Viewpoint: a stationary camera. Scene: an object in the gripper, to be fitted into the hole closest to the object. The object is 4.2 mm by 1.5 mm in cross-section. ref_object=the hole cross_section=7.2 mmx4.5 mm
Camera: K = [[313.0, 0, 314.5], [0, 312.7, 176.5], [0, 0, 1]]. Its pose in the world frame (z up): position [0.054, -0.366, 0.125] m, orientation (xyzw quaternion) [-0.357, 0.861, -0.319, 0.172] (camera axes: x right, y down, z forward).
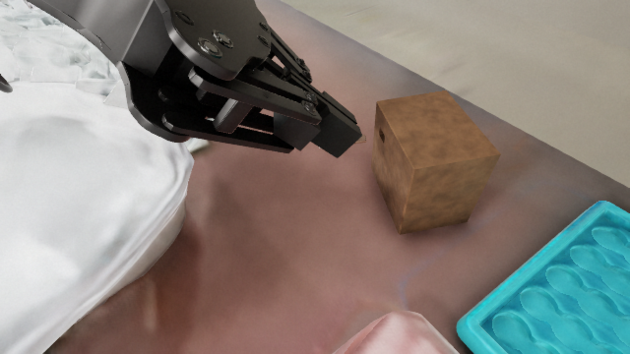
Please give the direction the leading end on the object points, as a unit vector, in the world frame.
[-0.62, -0.78, 0.03]
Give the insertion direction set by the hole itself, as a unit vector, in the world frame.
[-0.56, -0.83, 0.00]
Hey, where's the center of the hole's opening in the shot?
x=381, y=135
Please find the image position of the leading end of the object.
x=365, y=138
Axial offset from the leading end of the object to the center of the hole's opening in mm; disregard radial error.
7.5 mm
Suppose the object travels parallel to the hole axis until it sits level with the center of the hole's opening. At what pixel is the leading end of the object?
x=382, y=135
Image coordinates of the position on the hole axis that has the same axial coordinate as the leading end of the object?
x=365, y=138
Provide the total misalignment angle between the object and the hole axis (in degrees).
5
